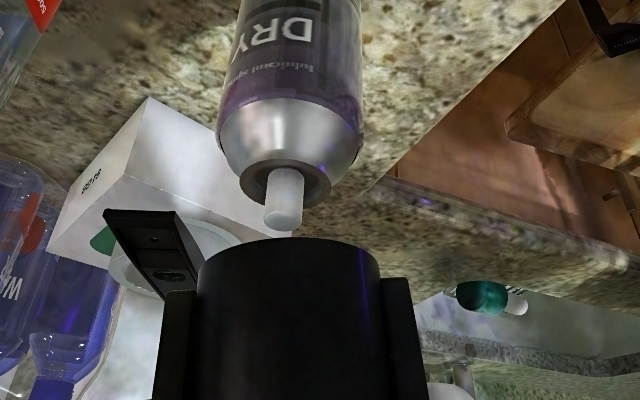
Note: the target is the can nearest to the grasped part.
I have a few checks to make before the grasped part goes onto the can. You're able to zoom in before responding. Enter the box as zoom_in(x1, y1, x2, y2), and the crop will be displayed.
zoom_in(140, 80, 460, 400)
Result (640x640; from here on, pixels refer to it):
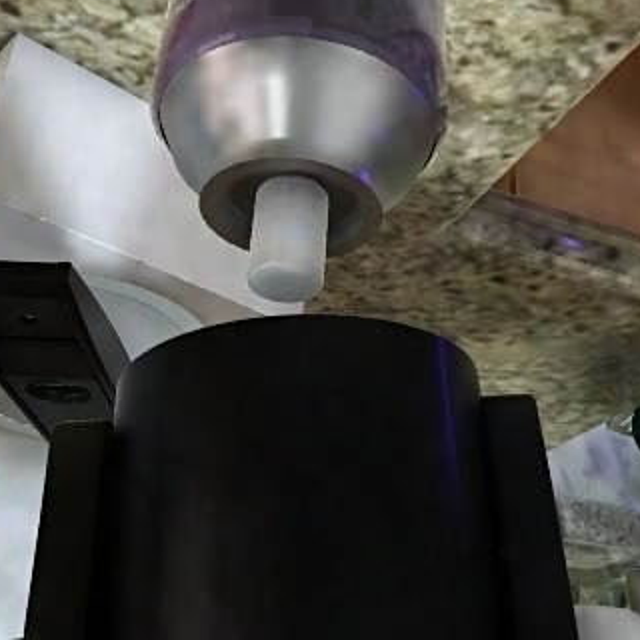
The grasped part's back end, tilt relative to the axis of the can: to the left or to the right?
Right
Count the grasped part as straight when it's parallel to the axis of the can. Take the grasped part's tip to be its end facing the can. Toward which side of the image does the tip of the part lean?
Left
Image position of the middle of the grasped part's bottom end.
(300, 393)
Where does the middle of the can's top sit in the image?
(284, 288)
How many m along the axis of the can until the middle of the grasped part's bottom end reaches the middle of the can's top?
0.0172 m
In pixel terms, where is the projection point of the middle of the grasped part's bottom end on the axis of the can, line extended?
(274, 392)
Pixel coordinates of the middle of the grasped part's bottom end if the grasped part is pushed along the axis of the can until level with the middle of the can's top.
(308, 289)
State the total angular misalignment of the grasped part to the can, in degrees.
5°
